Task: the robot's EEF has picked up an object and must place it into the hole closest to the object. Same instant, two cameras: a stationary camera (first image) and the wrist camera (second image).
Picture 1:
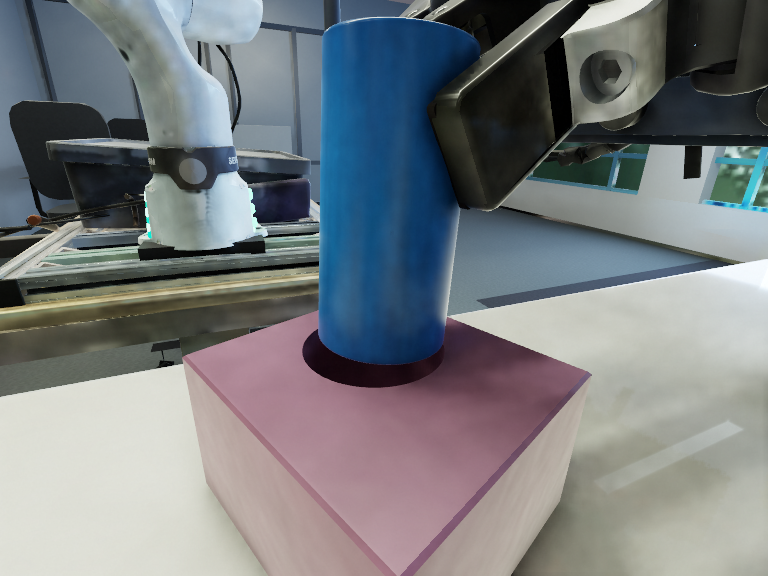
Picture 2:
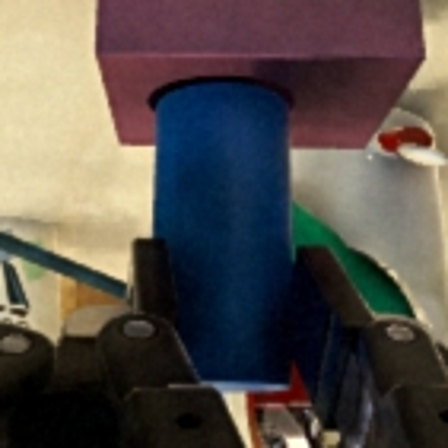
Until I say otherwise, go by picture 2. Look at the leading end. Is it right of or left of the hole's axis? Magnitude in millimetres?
right, 0.2 mm
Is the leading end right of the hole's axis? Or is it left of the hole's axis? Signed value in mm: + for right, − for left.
0.2
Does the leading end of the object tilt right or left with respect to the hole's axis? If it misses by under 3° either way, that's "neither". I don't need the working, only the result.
neither
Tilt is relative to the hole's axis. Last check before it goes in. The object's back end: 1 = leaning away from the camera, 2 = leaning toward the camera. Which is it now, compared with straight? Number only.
2
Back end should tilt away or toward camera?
away
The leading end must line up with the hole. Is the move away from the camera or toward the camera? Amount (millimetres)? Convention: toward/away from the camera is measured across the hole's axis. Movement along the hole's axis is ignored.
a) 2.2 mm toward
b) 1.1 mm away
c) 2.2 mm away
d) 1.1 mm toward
c
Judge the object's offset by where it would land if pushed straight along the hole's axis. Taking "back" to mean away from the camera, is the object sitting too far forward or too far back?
too far forward
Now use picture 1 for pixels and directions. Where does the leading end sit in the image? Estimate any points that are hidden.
x=381, y=334
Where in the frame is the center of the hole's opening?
x=373, y=345
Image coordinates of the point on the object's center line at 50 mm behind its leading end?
x=396, y=105
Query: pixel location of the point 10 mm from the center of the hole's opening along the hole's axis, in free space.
x=374, y=306
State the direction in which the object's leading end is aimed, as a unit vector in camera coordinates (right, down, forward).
[-0.07, 0.95, 0.32]
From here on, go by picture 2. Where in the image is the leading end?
x=222, y=108
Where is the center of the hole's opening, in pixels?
x=221, y=103
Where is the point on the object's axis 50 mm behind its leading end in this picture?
x=220, y=335
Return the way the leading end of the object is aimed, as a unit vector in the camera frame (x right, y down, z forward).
[0.06, -0.94, 0.32]
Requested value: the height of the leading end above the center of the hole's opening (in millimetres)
2.1 mm
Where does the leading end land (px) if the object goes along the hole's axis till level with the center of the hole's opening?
x=222, y=99
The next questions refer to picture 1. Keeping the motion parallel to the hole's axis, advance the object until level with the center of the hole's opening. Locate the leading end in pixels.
x=380, y=342
